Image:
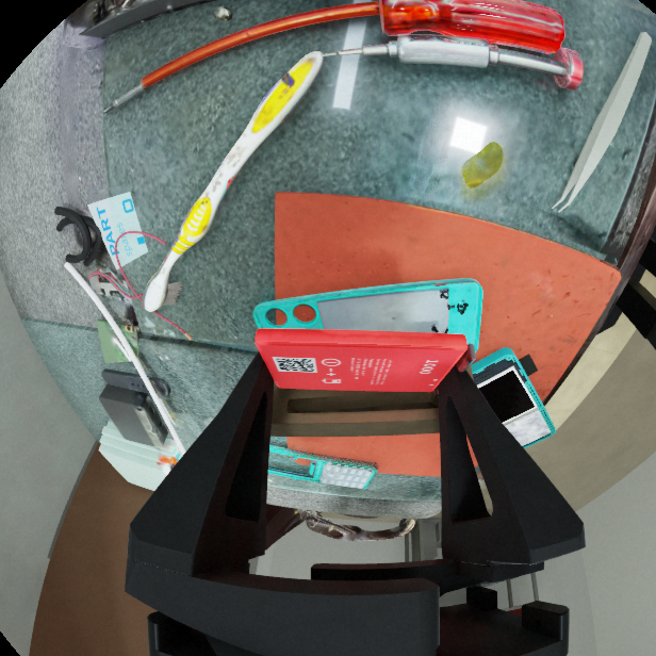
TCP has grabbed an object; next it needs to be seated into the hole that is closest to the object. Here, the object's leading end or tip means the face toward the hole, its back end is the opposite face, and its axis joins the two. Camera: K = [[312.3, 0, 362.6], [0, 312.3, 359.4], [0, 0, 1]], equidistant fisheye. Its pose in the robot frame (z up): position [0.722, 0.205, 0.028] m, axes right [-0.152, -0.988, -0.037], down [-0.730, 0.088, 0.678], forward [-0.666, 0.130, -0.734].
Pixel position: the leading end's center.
(359, 385)
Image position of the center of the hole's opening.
(361, 401)
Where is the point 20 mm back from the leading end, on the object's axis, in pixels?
(362, 367)
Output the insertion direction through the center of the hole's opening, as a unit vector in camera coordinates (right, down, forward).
[0.16, 0.54, 0.83]
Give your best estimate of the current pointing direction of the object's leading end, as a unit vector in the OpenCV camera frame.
[-0.07, 0.42, 0.91]
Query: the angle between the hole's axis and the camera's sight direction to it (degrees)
26.9
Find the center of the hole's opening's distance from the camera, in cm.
14.0 cm
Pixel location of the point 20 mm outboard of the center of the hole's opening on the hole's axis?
(353, 379)
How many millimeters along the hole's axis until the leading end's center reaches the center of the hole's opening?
9.5 mm
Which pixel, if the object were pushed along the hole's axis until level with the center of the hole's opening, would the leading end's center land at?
(362, 395)
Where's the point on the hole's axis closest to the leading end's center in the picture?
(357, 392)
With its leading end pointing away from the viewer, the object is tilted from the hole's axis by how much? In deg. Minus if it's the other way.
+12.0
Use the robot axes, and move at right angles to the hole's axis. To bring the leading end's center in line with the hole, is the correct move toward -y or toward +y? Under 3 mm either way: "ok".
ok
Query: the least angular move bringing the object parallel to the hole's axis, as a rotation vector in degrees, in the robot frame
[-3, 8, 12]
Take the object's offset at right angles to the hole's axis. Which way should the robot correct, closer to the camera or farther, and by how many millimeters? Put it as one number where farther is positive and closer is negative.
-2.5 mm
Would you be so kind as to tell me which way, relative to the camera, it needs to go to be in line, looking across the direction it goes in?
Toward the camera
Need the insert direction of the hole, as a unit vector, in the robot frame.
[-0.97, 0.00, -0.25]
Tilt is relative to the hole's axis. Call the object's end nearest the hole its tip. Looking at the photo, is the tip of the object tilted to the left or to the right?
To the left.
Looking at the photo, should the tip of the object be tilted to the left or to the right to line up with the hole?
To the right.
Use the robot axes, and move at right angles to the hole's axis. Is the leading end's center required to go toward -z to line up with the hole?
no
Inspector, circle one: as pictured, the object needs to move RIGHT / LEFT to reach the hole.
Left
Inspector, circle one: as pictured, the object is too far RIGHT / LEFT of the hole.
Right
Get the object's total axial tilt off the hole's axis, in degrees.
15.2
